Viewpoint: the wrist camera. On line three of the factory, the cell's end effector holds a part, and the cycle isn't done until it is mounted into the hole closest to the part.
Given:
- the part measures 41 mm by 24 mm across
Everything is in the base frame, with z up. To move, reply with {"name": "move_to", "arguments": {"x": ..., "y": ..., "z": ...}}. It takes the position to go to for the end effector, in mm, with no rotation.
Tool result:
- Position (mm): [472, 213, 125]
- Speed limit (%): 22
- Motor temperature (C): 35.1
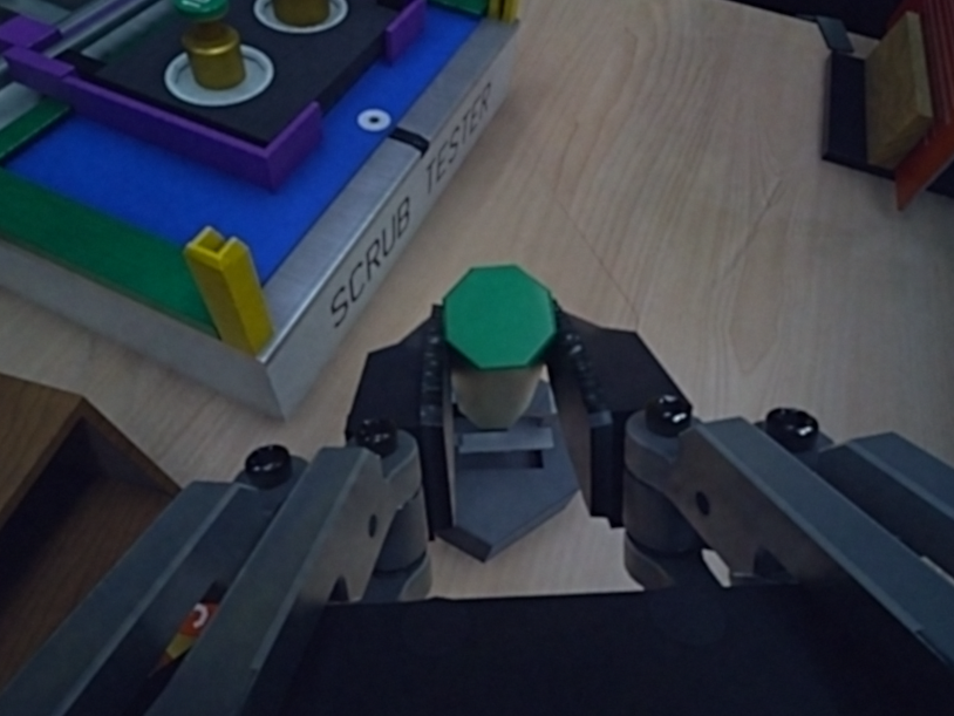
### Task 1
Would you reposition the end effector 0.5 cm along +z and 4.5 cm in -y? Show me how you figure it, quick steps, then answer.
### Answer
Now at [472, 213, 125]
Move by [0, -45, 5]
x: 472 + 0 = 472
y: 213 - 45 = 168
z: 125 + 5 = 130
Answer: {"name": "move_to", "arguments": {"x": 472, "y": 168, "z": 130}}

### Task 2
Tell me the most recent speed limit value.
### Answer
22%
